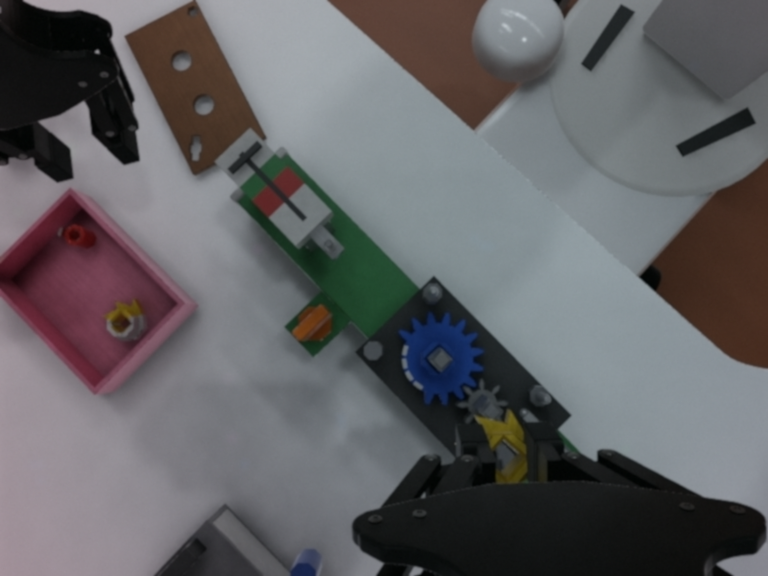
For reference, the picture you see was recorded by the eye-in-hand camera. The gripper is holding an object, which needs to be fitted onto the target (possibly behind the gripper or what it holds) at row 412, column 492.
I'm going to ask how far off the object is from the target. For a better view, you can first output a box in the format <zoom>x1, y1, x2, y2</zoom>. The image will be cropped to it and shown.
<zoom>420, 360, 580, 520</zoom>
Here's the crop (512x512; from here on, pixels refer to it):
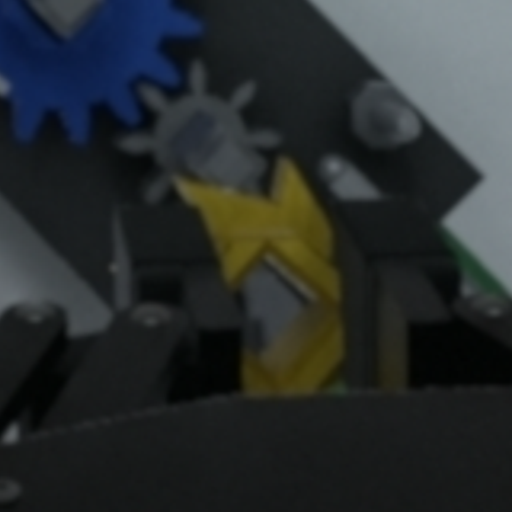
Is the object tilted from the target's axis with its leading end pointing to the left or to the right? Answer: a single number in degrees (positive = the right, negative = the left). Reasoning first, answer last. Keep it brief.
Leading end at (252, 300)
10 mm back along its center line: (267, 311)
If it were straight, that would be at (267, 317)
The difference has a component of 0.1 px to the right
At about 9.6 px/mm, that's 0.1 / 9.6 = 0.0 mm
Its back end leans asin(0.0 / 10) = 0° that way
=> 0
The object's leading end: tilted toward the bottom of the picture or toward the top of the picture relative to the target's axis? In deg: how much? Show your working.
Leading end at (252, 300)
10 mm back along its center line: (267, 311)
If it were straight, that would be at (267, 317)
The difference has a component of 6.1 px toward the top of the picture
At about 9.74 px/mm, that's 6.1 / 9.74 = 0.6 mm
Its back end leans asin(0.6 / 10) = 3° that way, so its leading end points toward the bottom of the picture
=> 3 deg down
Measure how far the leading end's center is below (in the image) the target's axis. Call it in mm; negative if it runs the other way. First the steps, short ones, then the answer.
Leading end at (252, 300), target at (231, 167)
Gap along the axis ≈ 64.4 mm
Pushed straight on, it lands at (183, 215)
Its miss has a component of 48.2 px toward the bottom of the picture
Scale that way ≈ 7.07 px/mm
Offset = 48.2 / 7.07 = 6.8 mm
=> 6.8
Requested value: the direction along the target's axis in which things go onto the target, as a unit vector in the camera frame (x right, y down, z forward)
[0.04, 0.09, 1.00]
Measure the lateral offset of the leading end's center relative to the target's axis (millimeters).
9.8
